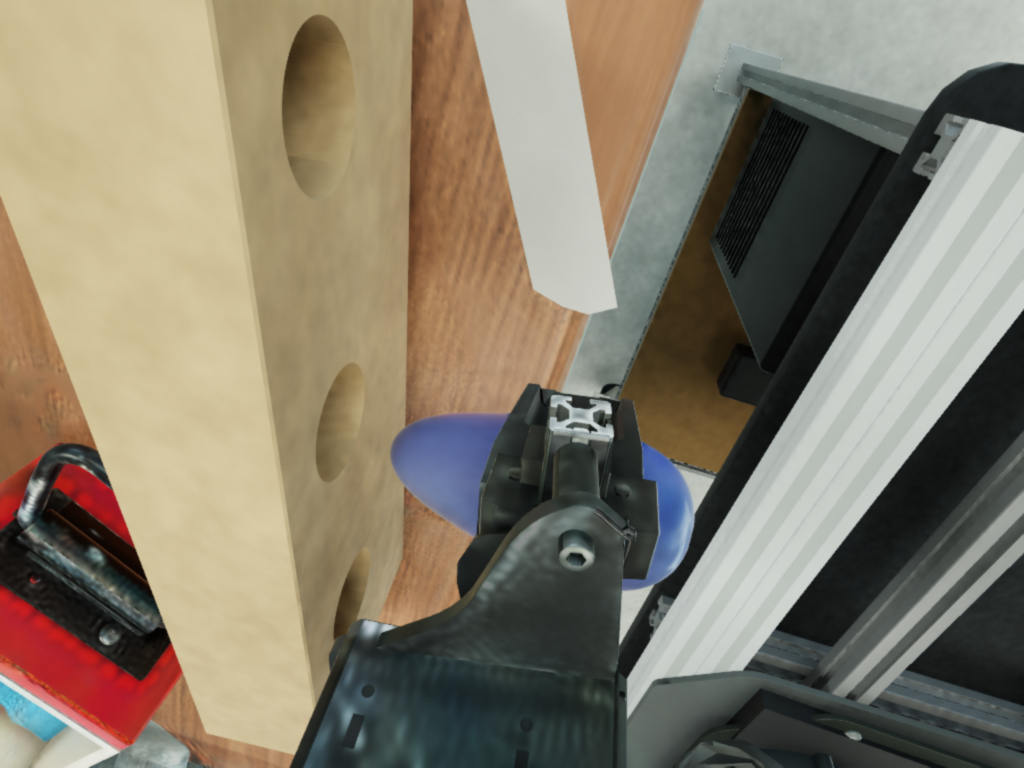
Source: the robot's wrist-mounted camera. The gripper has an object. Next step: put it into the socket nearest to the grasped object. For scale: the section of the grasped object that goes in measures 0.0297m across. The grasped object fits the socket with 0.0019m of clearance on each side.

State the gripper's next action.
Tilt the object's tail end 5° up in the image and 14° farther from the camera, pivoting on its leading end. Shift the object 3.2 mm up in the image and 2.6 mm closer to the camera. Then guide it straight in.
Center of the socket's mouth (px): [342, 422]
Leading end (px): [394, 444]
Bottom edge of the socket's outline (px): [327, 483]
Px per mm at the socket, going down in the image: 3.7
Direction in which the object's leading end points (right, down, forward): [-0.92, -0.23, 0.31]
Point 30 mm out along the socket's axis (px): [448, 443]
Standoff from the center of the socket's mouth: 14.9 mm
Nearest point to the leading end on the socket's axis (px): [394, 432]
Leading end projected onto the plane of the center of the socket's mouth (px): [342, 434]
